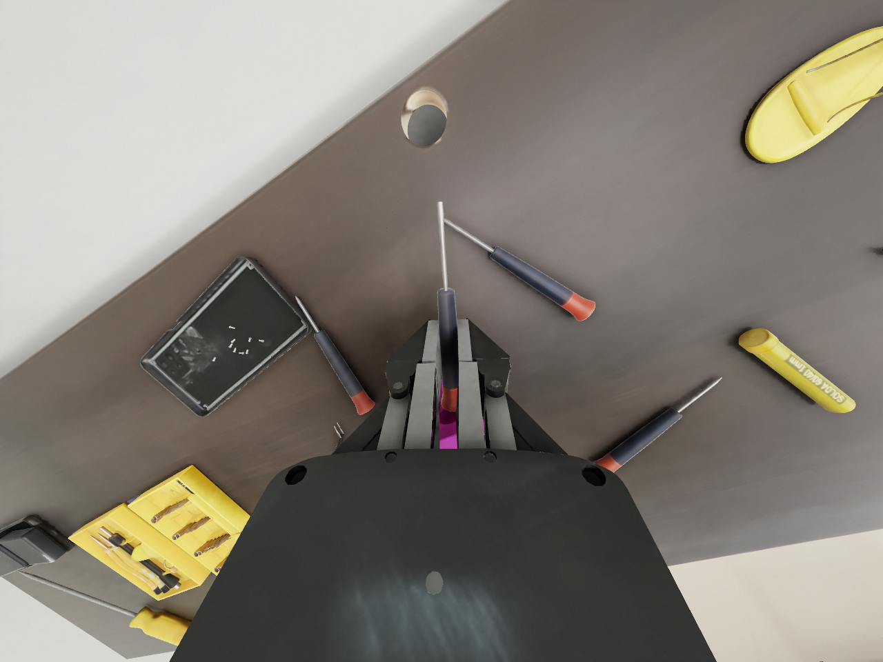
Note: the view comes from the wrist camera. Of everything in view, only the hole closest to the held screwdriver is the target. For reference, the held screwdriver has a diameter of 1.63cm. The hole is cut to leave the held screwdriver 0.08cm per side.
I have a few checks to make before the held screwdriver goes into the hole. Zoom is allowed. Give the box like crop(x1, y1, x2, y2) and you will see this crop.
crop(380, 310, 510, 440)
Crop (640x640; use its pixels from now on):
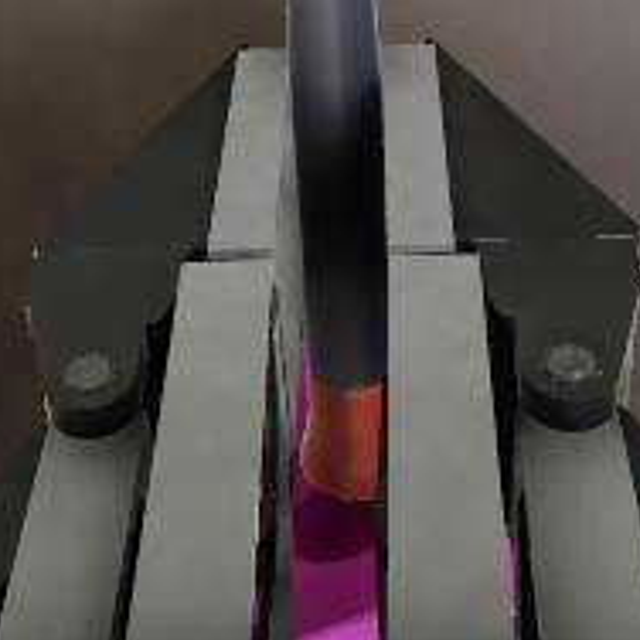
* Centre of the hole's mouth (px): [347, 513]
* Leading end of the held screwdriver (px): [360, 457]
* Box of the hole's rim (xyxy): [284, 468, 411, 563]
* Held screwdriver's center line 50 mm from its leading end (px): [340, 143]
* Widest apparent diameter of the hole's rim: 137 px
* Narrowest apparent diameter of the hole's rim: 79 px
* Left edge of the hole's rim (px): [285, 545]
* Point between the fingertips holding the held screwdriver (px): [341, 150]
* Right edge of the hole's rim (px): [408, 482]
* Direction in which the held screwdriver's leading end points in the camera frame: [0.07, 0.86, 0.50]
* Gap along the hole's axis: 3 mm
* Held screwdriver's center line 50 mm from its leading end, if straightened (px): [210, 134]
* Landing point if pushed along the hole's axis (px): [369, 476]
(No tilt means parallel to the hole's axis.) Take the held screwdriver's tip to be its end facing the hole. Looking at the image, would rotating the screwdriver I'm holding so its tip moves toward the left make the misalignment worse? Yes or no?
Yes
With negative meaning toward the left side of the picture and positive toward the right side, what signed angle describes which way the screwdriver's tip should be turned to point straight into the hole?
+15°
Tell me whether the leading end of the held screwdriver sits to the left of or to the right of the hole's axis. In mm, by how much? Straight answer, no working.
Right, 5 mm
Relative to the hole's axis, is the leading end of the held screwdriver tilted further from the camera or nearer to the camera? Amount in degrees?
Further, 16°
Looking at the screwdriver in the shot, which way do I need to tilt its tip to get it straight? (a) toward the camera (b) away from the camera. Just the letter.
a
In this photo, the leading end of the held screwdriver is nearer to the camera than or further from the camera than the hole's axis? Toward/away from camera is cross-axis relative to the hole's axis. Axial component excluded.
Further
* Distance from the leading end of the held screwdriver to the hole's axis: 7 mm
